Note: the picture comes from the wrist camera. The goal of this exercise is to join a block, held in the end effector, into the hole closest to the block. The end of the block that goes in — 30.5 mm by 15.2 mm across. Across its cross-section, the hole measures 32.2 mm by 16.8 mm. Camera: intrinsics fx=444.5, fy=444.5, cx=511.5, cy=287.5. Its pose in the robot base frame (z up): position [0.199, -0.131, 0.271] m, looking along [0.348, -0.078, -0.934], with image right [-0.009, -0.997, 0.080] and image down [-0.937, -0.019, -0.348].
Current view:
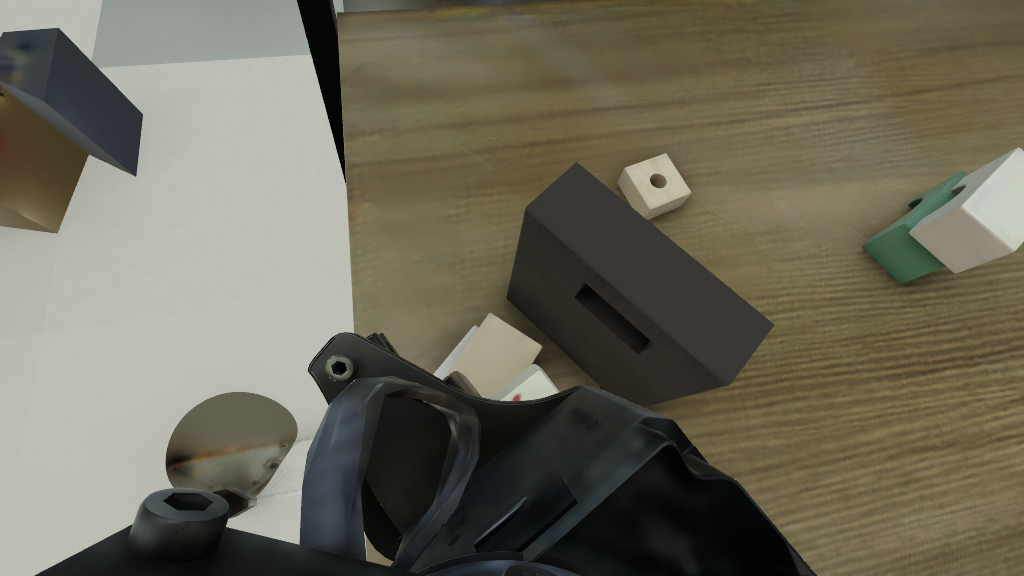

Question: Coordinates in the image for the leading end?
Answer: [565, 398]
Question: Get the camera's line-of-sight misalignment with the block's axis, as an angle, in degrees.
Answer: 88
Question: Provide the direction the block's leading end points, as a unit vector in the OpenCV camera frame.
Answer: [0.77, -0.63, 0.10]
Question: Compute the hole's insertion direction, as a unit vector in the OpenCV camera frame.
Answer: [0.69, -0.66, 0.30]
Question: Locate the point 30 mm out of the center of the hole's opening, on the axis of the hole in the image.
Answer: [558, 378]
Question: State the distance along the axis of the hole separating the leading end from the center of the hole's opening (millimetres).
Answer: 34
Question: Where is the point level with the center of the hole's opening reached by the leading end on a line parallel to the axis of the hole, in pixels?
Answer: [629, 326]
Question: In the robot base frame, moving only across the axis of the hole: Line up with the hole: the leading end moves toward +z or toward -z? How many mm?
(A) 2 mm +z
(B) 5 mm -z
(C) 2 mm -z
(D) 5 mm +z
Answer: B
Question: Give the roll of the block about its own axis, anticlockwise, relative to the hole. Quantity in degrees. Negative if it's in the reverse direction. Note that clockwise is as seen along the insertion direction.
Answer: -11
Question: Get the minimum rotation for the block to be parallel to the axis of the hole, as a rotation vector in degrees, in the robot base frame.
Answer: [7, 8, 7]
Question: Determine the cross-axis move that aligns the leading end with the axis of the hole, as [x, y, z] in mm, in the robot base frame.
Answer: [4.1, 4.3, -5.0]
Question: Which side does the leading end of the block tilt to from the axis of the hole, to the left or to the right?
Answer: right
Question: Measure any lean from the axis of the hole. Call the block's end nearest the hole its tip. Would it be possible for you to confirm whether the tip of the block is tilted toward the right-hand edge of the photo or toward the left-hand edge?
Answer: It is tilted toward the right-hand edge.
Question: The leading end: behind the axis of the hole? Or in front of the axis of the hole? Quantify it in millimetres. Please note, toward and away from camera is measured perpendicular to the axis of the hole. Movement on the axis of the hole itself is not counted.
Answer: 5 mm in front
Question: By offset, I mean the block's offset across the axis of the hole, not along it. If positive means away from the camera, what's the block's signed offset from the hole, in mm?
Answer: -5 mm
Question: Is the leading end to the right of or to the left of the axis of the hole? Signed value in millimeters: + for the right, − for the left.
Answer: 6
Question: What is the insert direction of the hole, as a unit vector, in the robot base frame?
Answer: [0.72, -0.70, 0.00]
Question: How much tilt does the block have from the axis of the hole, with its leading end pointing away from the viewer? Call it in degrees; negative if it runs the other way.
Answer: -11
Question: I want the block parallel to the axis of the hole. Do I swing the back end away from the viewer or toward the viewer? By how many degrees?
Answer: 11° toward
